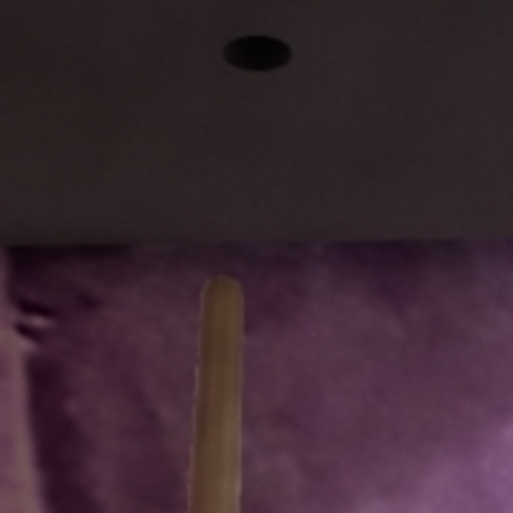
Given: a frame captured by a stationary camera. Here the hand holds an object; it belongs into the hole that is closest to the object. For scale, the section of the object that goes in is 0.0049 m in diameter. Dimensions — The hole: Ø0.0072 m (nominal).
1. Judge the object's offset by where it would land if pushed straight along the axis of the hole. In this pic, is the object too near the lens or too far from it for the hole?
Too far
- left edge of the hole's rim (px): [221, 52]
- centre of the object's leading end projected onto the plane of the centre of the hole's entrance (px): [230, 90]
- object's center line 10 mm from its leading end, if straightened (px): [219, 379]
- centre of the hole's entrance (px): [257, 53]
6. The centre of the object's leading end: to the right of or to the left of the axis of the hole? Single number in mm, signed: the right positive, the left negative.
-2.7
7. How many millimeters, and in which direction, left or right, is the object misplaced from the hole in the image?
2.7 mm, left
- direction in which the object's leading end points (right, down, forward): [-0.02, -0.86, 0.50]
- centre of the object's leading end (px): [223, 278]
